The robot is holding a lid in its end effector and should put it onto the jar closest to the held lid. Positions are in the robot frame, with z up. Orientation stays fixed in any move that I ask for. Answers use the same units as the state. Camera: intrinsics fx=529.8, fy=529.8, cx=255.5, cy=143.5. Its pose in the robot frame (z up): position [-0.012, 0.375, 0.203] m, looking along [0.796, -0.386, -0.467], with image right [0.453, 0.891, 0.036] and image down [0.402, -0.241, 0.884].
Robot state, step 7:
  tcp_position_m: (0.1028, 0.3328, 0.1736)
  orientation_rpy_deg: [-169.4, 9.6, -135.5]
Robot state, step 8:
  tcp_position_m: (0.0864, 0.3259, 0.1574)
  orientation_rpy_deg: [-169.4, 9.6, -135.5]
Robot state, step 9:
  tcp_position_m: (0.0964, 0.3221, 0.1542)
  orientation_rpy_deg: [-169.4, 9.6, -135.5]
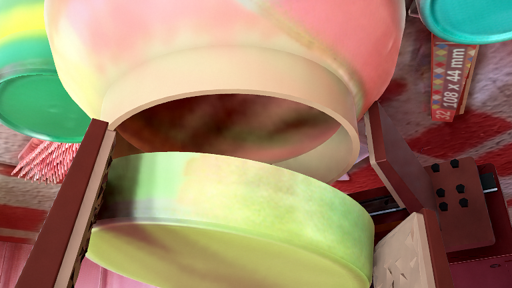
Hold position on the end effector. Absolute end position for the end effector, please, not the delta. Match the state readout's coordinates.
(0.0964, 0.3221, 0.1542)
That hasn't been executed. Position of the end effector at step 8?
(0.0864, 0.3259, 0.1574)
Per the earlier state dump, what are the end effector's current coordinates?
(0.0964, 0.3221, 0.1542)
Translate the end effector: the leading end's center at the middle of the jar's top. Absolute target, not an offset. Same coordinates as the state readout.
(0.0932, 0.3246, 0.1372)
